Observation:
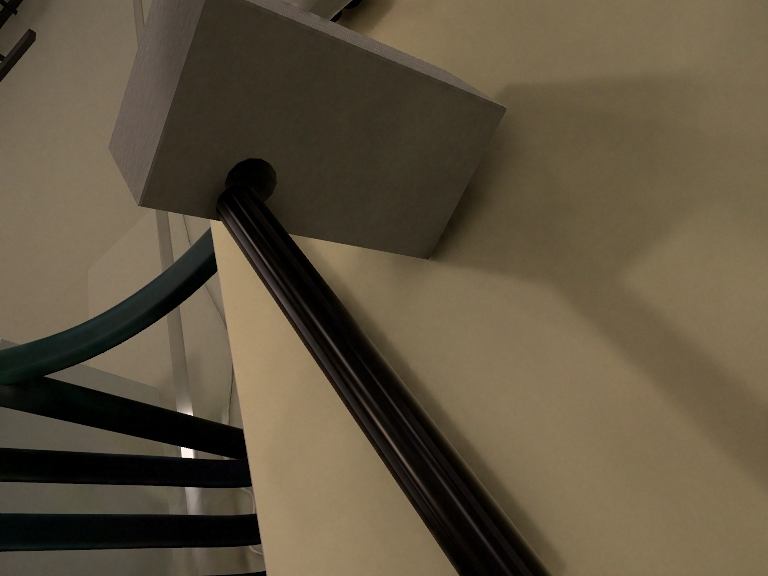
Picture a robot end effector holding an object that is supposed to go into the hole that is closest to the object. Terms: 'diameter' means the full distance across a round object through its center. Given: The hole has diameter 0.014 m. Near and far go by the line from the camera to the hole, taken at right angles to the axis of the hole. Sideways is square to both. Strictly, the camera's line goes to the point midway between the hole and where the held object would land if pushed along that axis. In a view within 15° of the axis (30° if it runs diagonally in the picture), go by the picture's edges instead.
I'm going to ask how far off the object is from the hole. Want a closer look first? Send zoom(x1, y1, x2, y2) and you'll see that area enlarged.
zoom(100, 150, 300, 350)
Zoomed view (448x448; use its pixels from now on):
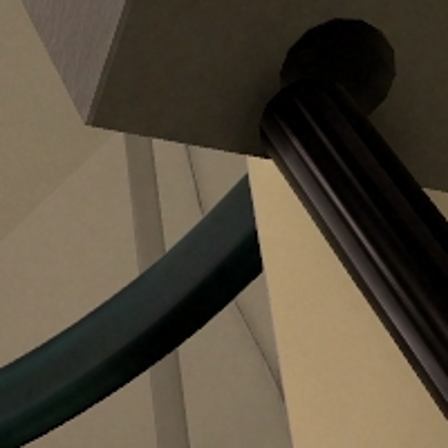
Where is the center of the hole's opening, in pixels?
[338, 74]
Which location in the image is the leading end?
[307, 122]
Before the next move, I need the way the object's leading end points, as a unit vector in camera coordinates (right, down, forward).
[-0.50, -0.57, 0.65]
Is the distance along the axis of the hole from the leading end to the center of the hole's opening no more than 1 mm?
Yes
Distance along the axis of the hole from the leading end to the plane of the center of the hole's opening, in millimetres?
0.9 mm
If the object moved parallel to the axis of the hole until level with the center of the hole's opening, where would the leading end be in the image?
[305, 118]
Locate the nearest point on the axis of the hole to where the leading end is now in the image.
[341, 77]
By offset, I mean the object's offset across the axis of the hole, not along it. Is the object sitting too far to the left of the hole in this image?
Yes
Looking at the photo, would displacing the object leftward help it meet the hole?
No
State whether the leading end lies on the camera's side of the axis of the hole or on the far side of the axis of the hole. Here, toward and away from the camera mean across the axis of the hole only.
Far side
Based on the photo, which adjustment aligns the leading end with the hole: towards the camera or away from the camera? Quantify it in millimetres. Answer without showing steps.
2.2 mm towards
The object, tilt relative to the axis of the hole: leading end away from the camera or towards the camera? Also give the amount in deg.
3 degrees towards
